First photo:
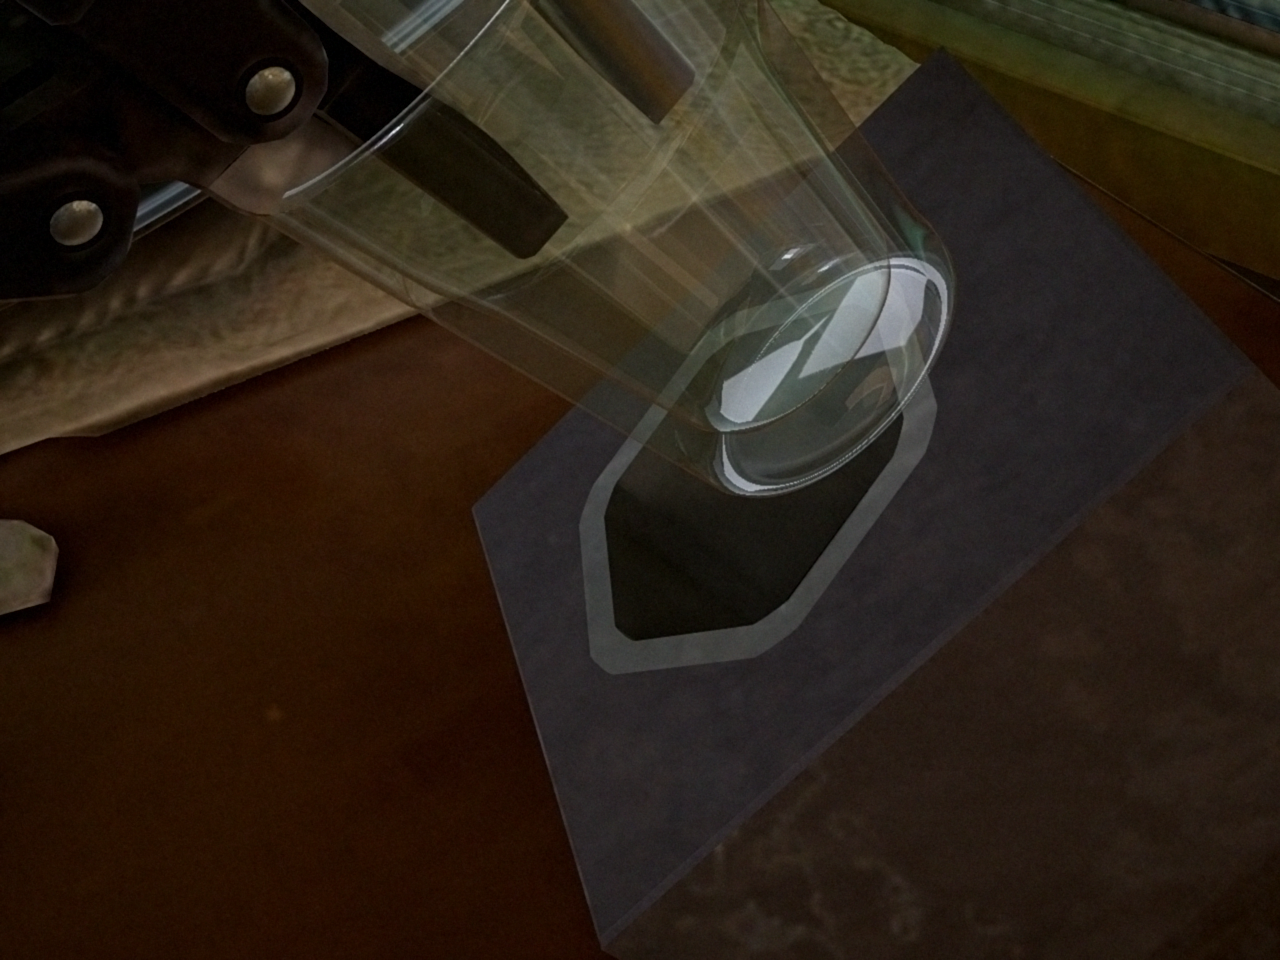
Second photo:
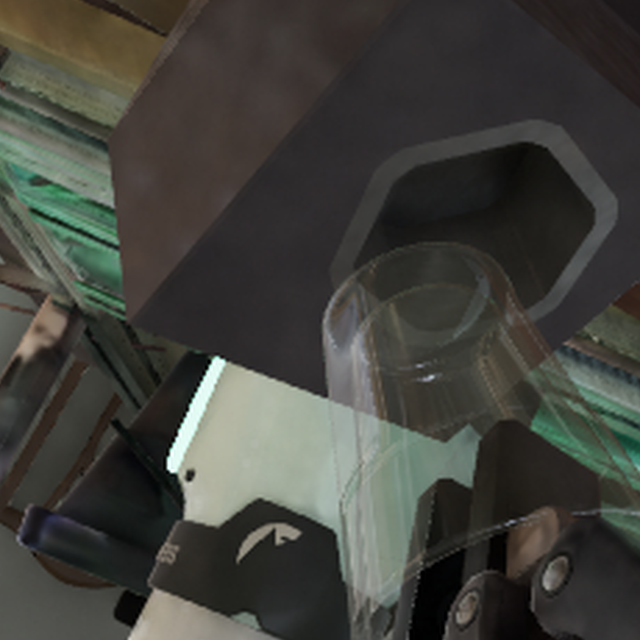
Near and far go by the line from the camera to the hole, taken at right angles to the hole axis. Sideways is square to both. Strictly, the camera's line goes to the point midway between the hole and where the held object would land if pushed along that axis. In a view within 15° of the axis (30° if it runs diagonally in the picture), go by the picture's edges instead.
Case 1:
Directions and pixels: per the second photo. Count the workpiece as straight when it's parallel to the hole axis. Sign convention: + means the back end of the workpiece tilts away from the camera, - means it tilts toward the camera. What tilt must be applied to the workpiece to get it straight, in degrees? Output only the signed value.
-3.8
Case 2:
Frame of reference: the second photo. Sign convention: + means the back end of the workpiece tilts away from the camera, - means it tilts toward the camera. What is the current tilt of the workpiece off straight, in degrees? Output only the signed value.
+3.8
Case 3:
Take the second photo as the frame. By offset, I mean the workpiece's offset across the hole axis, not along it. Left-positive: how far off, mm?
14.8 mm
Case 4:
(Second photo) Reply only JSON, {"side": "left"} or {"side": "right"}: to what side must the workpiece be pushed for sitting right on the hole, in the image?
{"side": "right"}
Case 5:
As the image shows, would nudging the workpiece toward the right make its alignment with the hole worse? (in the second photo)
No
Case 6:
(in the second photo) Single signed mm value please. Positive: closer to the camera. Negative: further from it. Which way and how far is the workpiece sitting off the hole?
-6.1
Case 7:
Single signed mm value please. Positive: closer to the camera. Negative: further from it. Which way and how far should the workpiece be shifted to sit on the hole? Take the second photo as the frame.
6.1
